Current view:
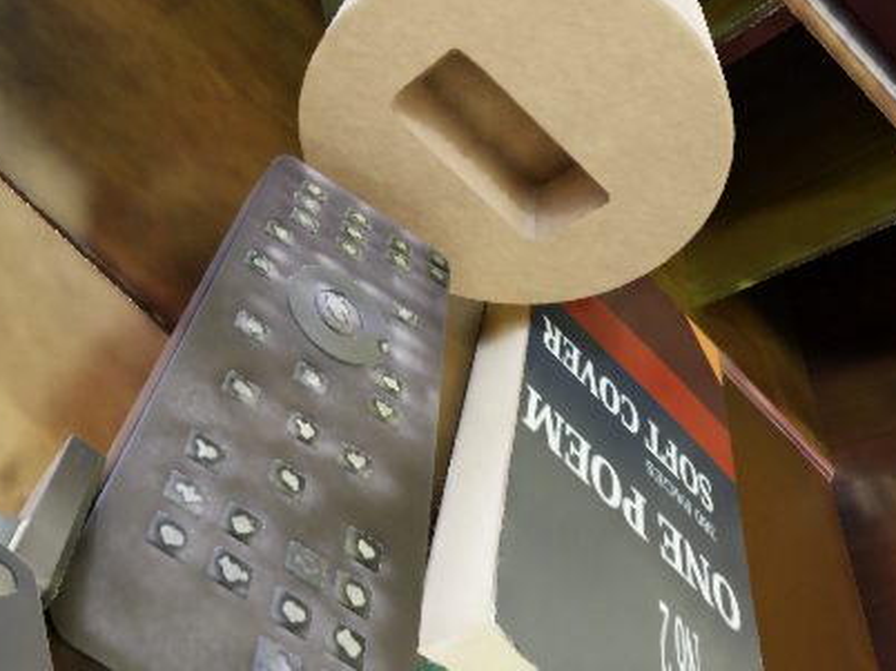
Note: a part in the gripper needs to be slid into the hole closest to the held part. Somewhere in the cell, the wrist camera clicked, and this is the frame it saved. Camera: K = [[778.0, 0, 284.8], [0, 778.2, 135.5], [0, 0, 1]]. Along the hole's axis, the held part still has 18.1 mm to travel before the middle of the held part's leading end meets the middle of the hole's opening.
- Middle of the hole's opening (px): (497, 150)
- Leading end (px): (347, 228)
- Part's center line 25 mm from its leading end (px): (331, 281)
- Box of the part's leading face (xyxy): [250, 150, 447, 302]
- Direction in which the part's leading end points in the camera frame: [0.23, -0.44, 0.87]
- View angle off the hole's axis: 33 degrees
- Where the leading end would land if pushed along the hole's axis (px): (360, 192)
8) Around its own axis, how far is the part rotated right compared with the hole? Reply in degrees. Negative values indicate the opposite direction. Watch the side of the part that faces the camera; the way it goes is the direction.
-11
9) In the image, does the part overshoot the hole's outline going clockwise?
No.
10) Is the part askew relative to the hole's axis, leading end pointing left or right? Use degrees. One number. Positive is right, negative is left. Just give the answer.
-3
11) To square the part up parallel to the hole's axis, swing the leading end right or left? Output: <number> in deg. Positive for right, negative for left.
3
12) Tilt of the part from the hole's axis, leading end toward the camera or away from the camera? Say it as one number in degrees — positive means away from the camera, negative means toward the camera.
7
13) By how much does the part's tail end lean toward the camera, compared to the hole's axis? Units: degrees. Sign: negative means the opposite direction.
7
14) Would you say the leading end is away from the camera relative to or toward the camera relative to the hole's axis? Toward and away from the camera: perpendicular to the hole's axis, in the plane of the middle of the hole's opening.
Away
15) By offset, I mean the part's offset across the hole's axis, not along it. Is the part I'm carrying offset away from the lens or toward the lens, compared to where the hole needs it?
It's offset away from the lens.
